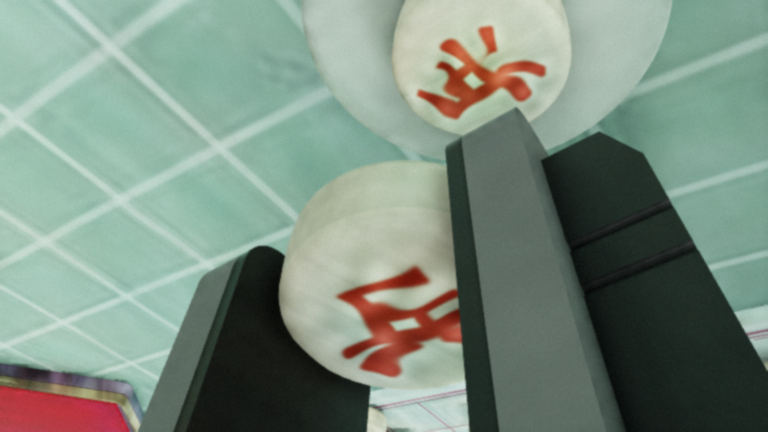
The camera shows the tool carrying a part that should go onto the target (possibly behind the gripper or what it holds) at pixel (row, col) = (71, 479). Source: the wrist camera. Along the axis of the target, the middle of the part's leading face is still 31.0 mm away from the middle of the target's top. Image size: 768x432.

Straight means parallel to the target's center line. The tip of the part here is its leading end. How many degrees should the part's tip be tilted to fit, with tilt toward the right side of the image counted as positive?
4.2°

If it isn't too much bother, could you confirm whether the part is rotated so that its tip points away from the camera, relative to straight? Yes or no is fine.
Yes

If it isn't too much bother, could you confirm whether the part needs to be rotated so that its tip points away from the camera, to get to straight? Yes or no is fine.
No

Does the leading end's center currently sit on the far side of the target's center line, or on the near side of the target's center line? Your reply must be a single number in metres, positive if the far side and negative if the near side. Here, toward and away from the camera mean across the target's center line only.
0.0023

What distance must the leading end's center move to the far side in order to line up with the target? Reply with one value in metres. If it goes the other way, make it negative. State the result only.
-0.0023

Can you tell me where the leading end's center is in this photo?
[406, 249]

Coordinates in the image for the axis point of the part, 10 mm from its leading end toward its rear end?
[405, 319]

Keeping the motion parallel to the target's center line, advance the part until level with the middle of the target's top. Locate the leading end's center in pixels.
[425, 83]
